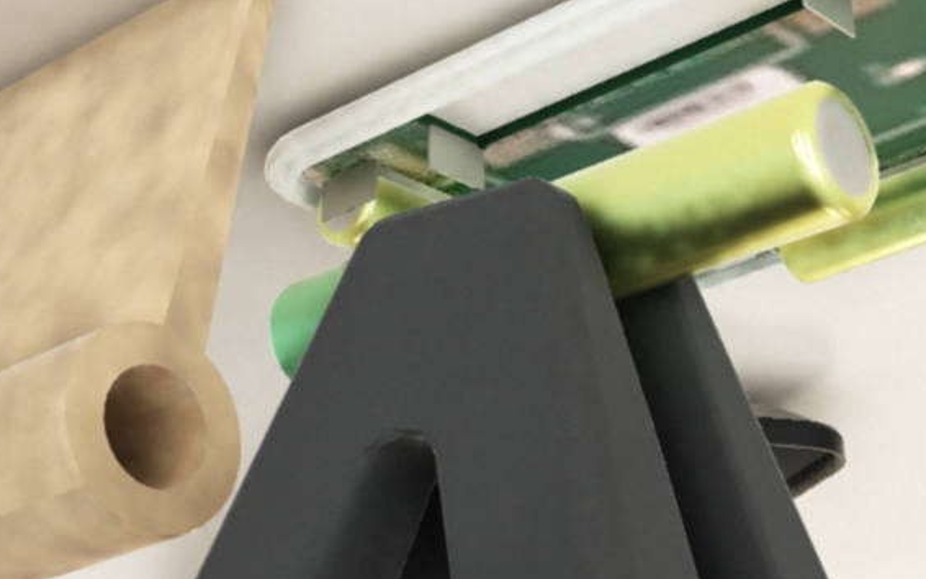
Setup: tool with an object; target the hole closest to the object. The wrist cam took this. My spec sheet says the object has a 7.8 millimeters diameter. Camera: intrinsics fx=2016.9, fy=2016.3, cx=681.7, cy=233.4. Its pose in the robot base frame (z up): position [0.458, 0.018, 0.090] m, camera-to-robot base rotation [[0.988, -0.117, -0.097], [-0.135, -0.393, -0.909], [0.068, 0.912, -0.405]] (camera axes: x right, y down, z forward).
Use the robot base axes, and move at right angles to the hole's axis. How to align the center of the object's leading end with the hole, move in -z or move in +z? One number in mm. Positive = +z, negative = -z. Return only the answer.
0
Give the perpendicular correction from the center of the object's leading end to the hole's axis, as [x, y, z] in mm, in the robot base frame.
[1.4, -2.4, 0.4]
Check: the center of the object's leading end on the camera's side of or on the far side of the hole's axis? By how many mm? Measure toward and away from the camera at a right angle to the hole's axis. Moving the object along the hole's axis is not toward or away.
2 mm to the camera's side
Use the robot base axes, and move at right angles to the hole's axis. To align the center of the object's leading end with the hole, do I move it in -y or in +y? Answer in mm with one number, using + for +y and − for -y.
-2
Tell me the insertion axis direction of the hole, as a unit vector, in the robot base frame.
[-0.87, -0.50, 0.00]
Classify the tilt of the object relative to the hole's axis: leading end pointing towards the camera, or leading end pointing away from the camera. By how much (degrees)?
0 degrees
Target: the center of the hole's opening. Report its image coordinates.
(156, 426)
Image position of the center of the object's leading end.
(301, 343)
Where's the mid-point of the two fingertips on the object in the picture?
(523, 224)
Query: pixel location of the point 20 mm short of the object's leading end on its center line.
(538, 257)
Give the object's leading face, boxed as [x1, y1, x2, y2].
[255, 285, 345, 402]
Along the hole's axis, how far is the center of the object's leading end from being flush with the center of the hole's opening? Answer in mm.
18 mm
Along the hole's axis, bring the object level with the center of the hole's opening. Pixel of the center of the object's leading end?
(124, 412)
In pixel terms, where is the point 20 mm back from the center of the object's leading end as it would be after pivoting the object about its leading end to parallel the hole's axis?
(536, 252)
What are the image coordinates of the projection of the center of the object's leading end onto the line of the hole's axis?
(333, 360)
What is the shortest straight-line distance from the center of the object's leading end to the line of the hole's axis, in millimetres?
3
